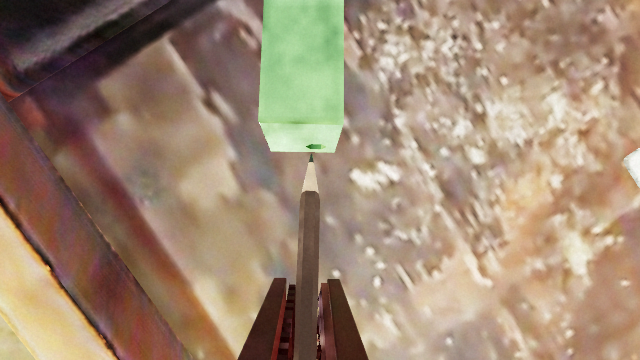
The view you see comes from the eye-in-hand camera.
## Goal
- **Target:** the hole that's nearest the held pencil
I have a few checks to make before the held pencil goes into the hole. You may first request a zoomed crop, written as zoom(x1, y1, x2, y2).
zoom(230, 120, 350, 240)
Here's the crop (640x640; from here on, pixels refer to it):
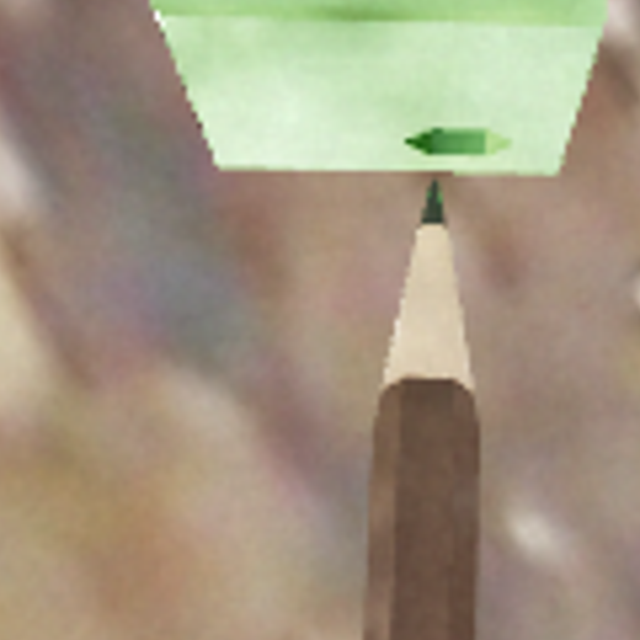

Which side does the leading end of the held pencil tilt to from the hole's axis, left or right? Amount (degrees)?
Right, 1°

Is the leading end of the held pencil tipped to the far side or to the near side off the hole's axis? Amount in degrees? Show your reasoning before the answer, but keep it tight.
If it were straight, the held pencil would be seen about 75° from end-on
It's seen about 62° from end-on
Its rear end leans 75 - 62 = 13° to the near side, so its leading end points to the far side
Answer: Far side, 13°
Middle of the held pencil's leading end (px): (434, 180)
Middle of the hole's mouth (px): (459, 143)
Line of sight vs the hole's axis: 74°
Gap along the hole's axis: 3.3 mm
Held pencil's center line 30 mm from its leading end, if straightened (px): (427, 608)
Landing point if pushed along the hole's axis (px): (435, 135)
